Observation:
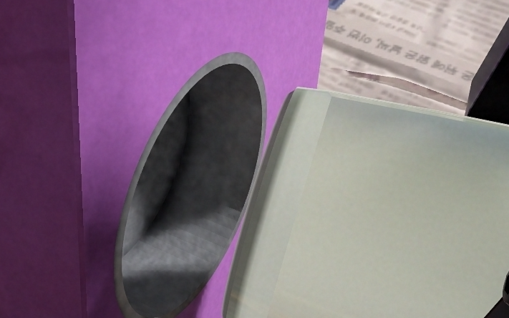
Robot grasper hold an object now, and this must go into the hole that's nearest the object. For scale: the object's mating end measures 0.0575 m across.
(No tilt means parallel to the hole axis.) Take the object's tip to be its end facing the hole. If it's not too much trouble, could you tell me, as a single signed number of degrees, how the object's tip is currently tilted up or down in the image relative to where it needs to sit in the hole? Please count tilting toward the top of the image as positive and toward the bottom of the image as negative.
-4°

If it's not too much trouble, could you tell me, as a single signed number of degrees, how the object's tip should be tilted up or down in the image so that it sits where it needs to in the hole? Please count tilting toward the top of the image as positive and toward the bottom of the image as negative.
+4°

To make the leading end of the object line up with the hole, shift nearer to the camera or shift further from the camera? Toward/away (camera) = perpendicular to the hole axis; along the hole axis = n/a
further

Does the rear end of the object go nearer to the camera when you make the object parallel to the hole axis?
yes

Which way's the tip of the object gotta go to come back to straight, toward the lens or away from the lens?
Away

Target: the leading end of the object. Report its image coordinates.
(257,202)

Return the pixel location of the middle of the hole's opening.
(201,190)

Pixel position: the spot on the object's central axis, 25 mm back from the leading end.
(372,238)

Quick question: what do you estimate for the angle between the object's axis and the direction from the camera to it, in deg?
86

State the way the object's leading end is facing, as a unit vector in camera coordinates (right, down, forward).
[-0.94, -0.27, 0.18]

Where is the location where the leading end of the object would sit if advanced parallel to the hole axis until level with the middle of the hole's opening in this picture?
(199,180)

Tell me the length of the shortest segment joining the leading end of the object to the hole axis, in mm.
3.7
